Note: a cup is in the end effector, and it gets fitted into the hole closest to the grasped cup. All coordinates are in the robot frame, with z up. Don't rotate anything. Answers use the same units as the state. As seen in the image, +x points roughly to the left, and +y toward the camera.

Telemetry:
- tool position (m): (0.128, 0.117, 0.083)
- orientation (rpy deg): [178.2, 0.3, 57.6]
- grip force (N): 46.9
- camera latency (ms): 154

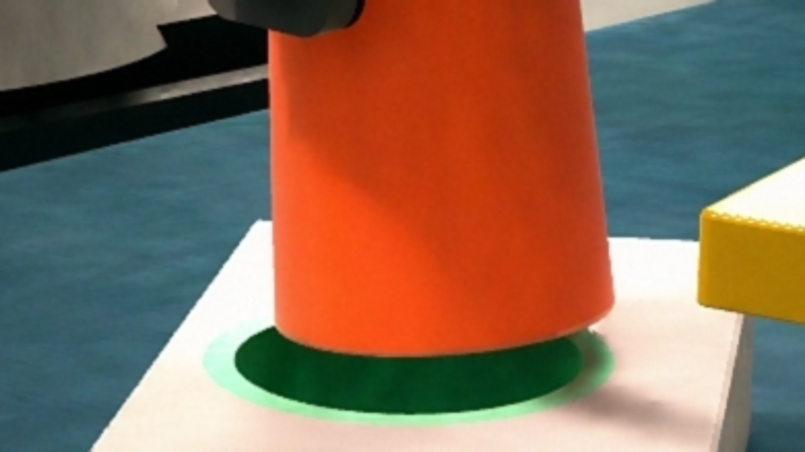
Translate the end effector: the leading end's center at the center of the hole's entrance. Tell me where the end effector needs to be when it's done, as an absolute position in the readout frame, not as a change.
(0.132, 0.123, 0.078)
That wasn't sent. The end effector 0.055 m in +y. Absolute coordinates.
(0.128, 0.172, 0.083)
